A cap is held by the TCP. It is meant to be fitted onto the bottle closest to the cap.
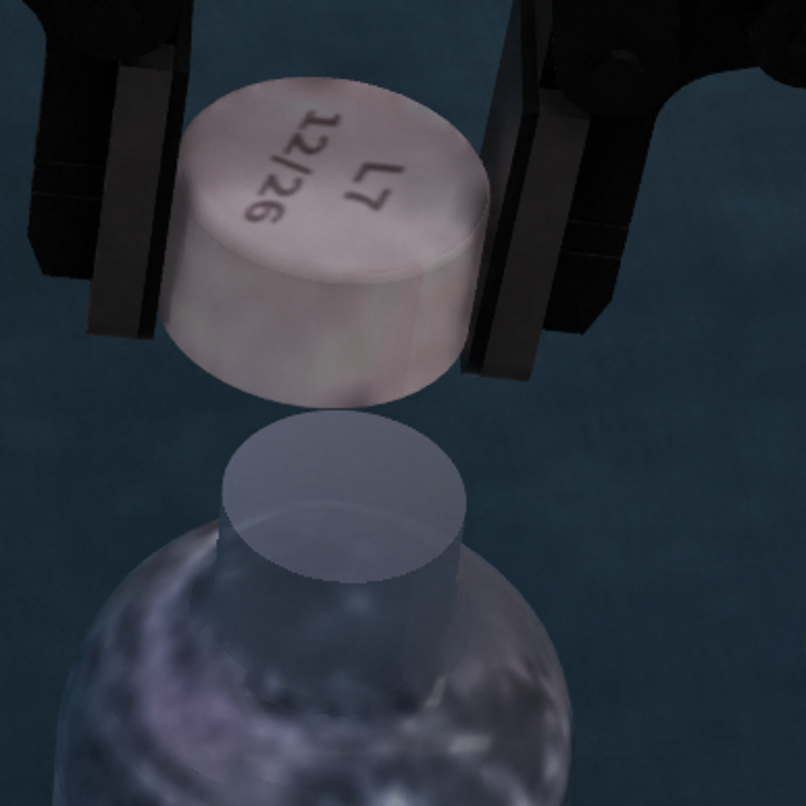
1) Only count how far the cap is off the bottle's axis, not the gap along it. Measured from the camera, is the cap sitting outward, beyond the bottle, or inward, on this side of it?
Inward
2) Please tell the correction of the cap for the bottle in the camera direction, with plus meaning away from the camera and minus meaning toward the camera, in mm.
+5 mm
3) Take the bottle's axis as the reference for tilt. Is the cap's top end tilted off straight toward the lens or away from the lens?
Away from the lens, 3 degrees.
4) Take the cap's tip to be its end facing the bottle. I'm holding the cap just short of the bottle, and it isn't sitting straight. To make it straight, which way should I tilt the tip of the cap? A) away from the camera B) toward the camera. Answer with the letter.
A
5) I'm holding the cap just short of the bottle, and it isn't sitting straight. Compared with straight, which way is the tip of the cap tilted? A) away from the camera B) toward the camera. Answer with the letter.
B
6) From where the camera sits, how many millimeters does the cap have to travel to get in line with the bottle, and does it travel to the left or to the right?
5 mm, to the right
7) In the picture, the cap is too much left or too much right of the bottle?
Too much left
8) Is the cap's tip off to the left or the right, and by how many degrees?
The left, 3°
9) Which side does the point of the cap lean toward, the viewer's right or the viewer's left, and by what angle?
The viewer's left, 3°
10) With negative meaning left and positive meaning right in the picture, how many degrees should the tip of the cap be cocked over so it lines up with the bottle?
3°
